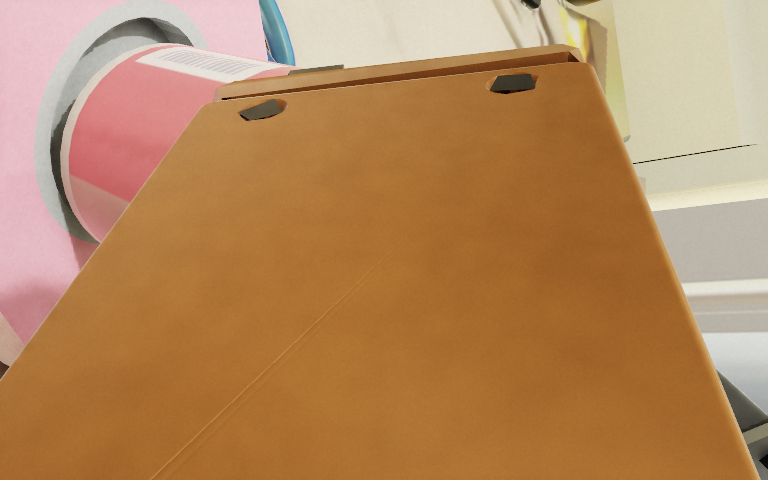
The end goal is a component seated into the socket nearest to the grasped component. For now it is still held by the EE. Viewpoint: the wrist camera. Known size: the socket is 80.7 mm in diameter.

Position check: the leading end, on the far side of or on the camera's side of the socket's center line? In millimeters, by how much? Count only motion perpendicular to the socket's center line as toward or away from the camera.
0.1 mm to the camera's side
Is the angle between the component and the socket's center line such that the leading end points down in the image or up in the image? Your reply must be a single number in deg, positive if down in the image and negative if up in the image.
0
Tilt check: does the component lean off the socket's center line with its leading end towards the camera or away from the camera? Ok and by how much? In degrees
20 deg away
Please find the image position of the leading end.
(168, 154)
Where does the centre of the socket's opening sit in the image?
(137, 126)
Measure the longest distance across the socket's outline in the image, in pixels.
217
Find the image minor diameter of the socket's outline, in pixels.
146
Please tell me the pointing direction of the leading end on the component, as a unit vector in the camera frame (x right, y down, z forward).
[-0.74, -0.28, 0.62]
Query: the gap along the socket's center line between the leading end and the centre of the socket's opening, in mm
17.1
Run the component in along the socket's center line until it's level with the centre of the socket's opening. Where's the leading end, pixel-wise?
(132, 141)
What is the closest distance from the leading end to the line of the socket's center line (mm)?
5.8
